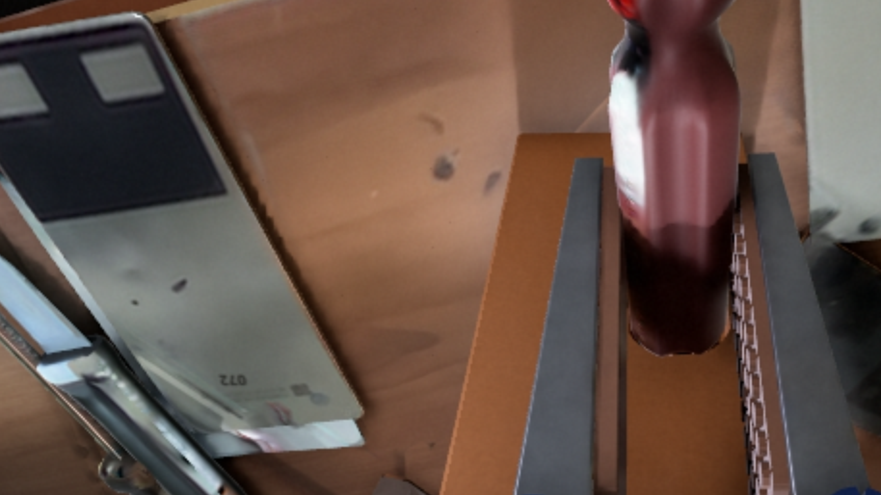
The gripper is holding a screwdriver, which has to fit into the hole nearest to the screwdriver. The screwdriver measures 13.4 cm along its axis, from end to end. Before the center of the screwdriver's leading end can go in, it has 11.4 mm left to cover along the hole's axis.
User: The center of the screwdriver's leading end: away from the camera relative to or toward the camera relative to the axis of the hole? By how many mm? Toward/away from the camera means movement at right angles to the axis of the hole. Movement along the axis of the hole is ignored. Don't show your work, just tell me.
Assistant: Toward, 12.2 mm

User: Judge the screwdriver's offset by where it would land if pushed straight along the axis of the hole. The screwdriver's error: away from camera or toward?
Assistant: Toward the camera.

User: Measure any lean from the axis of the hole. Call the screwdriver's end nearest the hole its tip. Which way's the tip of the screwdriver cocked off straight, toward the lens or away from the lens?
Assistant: Away

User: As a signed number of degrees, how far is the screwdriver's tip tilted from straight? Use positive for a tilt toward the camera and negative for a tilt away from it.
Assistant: -12°
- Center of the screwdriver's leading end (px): [678, 318]
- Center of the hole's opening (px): [679, 315]
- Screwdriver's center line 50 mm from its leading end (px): [676, 126]
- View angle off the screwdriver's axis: 33°
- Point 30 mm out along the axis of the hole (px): [681, 201]
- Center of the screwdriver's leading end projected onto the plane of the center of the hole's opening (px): [678, 359]
